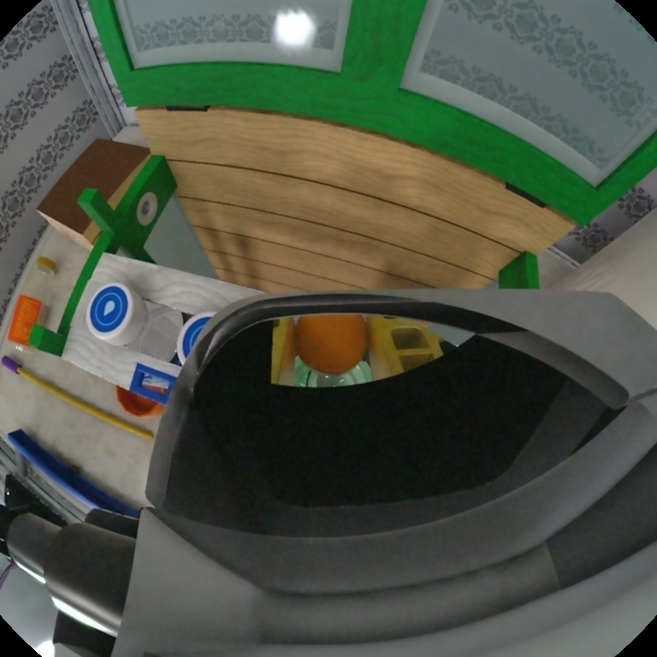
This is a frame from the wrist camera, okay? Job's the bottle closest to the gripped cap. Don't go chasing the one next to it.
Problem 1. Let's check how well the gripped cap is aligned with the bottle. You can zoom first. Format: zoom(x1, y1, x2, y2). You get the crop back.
zoom(230, 230, 450, 450)
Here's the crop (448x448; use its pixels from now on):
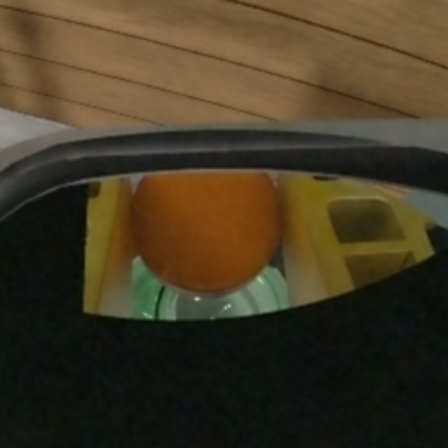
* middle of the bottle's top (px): [226, 310]
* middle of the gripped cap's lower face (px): [205, 227]
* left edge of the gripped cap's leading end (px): [133, 227]
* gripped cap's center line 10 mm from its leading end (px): [206, 217]
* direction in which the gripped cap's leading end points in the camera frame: [0.00, 0.23, 0.97]
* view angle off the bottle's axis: 10°
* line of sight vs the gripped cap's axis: 11°
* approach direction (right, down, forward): [-0.10, 0.27, 0.96]

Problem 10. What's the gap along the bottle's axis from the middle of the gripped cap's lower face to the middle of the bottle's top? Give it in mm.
Hard to tell from nearly end-on: probably 0 to 13 mm. A side view would settle it.
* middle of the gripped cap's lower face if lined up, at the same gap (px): [229, 309]
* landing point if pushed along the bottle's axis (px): [203, 231]

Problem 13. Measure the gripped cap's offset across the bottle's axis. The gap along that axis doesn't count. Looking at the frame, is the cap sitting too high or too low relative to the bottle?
Too high

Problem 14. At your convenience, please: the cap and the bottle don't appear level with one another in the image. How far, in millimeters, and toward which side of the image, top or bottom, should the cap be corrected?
Toward the bottom, 17.1 mm
